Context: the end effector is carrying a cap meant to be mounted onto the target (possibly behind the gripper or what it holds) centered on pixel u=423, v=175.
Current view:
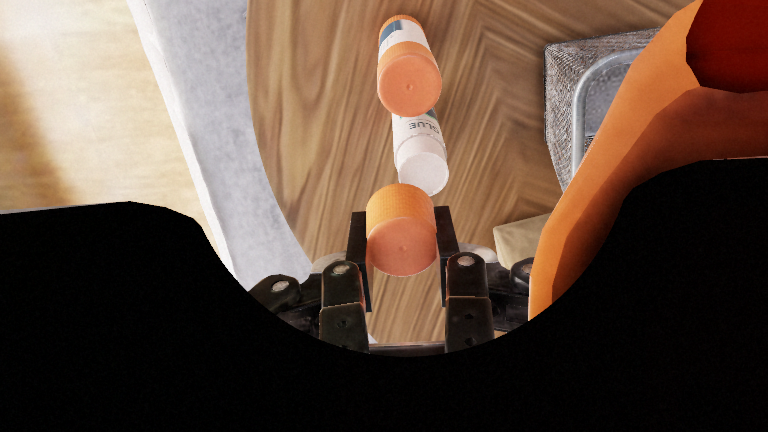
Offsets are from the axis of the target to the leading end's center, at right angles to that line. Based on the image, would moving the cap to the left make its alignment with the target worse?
Yes

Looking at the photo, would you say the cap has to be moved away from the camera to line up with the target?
Yes

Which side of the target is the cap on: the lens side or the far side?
the lens side

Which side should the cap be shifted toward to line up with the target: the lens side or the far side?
the far side
